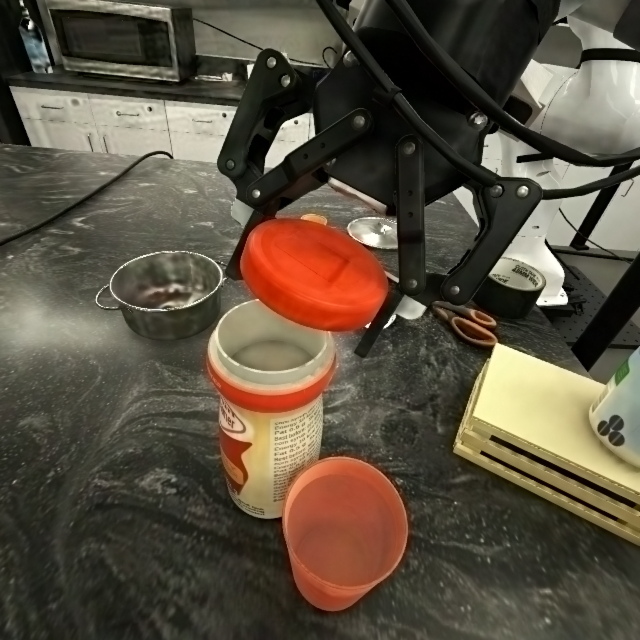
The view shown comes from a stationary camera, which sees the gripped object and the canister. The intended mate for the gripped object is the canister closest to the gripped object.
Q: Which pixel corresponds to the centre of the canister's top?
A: (273, 331)
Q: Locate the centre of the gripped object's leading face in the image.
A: (312, 279)
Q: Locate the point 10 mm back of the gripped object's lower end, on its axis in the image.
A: (319, 263)
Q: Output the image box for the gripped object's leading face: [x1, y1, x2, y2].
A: [240, 237, 378, 332]
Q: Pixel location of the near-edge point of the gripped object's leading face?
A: (312, 329)
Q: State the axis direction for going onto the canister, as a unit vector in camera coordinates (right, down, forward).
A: [-0.09, 0.77, 0.63]
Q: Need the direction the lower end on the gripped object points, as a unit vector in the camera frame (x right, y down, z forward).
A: [-0.34, 0.71, 0.62]
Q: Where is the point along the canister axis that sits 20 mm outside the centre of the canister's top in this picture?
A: (273, 303)
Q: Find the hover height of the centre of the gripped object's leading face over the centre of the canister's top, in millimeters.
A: 37.9
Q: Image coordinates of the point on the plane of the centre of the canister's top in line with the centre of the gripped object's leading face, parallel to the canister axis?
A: (307, 334)
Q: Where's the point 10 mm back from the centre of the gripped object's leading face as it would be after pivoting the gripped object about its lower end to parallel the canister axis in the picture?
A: (314, 262)
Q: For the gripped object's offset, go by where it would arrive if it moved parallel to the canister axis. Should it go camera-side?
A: No.
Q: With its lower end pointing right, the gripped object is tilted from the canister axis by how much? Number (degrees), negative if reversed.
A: -14.9
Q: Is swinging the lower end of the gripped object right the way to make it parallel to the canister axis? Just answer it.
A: yes
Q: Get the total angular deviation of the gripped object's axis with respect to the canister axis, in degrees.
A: 15.0
